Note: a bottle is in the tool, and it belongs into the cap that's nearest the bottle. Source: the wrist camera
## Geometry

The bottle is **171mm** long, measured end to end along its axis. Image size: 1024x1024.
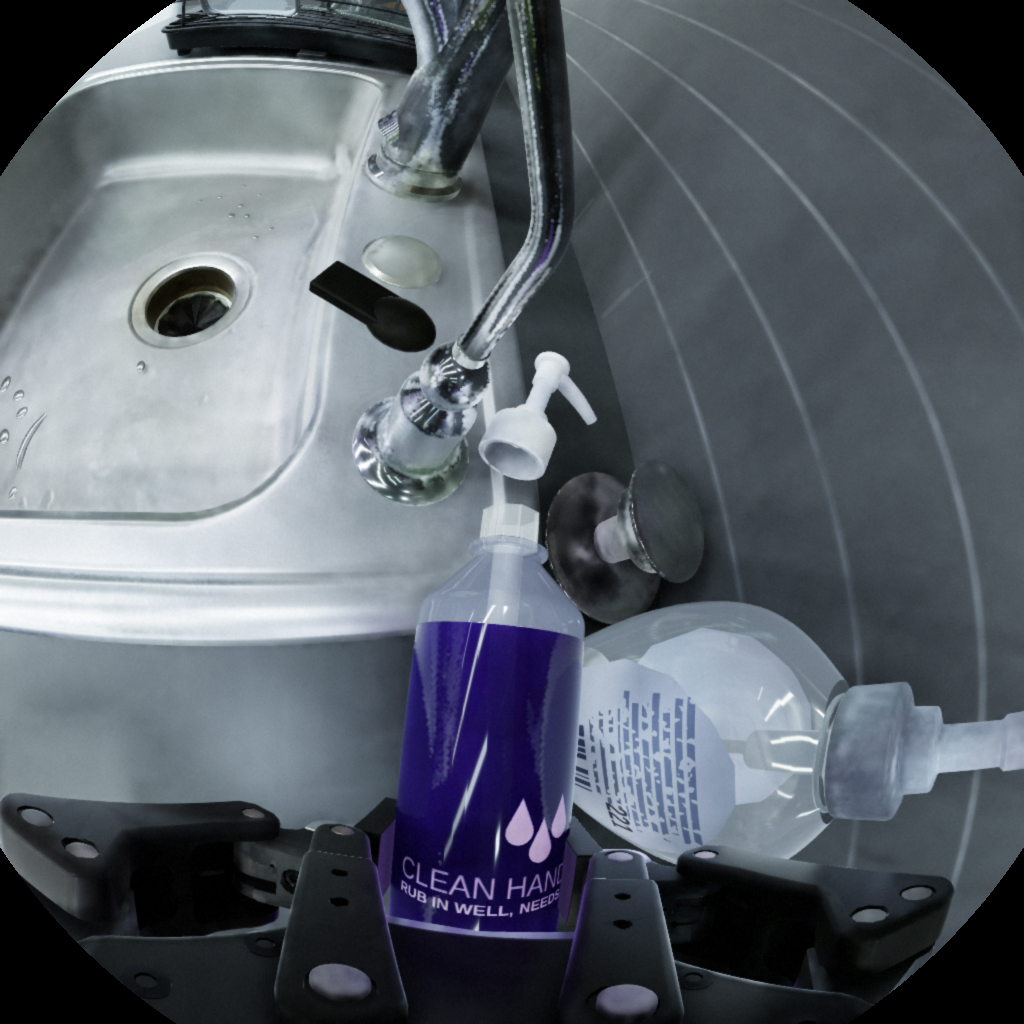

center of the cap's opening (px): (510, 460)
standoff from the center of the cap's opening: 19.9 mm
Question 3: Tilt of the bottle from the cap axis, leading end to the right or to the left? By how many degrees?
15 deg left
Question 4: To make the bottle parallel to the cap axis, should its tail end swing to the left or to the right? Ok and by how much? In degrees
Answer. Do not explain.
15 deg left
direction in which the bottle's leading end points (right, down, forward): [0.09, -0.90, 0.43]
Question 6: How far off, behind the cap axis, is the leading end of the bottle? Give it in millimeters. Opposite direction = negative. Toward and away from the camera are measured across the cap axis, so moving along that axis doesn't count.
-2.8
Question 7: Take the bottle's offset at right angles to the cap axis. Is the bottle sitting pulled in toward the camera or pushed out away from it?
Pulled in toward the camera, 2.8 mm.
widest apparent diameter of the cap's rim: 59 px
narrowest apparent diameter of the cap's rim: 30 px
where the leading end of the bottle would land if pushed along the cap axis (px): (532, 465)
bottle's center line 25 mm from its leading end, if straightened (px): (481, 588)
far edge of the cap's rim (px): (505, 474)
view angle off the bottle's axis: 65 deg
